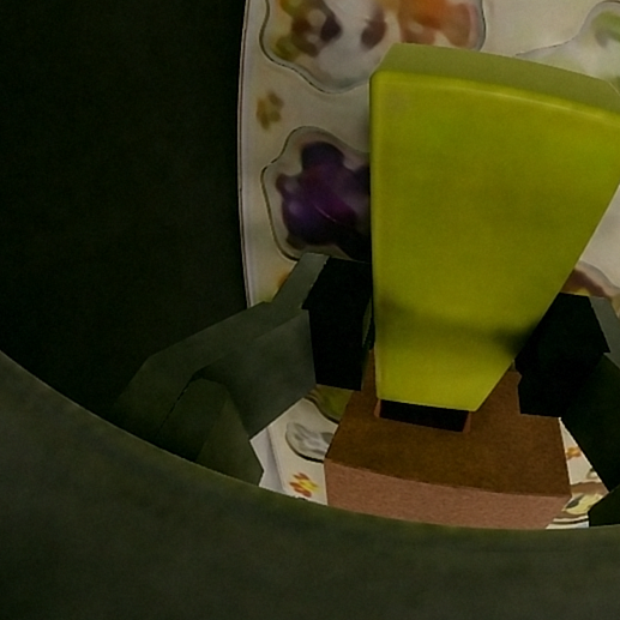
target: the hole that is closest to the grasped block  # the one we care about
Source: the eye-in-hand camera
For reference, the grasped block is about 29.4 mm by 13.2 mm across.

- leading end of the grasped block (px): [429, 386]
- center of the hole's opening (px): [424, 409]
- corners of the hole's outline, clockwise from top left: [382, 386], [471, 402], [470, 433], [372, 415]
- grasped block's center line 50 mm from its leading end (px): [460, 284]
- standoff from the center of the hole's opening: 12 mm
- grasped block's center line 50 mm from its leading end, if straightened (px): [458, 221]
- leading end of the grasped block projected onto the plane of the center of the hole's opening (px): [423, 413]
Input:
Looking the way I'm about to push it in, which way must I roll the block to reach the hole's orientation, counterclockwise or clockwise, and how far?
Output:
Clockwise, 4°.
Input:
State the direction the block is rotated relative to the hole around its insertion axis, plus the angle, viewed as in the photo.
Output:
counterclockwise, 4°
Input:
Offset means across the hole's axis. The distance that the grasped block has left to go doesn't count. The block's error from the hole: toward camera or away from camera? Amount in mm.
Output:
Toward camera, 2 mm.
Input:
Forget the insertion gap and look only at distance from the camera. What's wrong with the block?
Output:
Too close to the camera.
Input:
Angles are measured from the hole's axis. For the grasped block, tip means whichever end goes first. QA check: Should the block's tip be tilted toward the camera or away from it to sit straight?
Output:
The tip should be tilted 26° toward the camera.
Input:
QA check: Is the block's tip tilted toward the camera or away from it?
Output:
The tip is tilted 26° away from the camera.
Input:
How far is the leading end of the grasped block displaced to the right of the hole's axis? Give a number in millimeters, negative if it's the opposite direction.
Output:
0
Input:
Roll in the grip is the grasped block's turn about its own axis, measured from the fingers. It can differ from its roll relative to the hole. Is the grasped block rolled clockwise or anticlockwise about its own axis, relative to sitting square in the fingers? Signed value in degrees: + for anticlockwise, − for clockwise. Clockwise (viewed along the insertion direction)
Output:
1
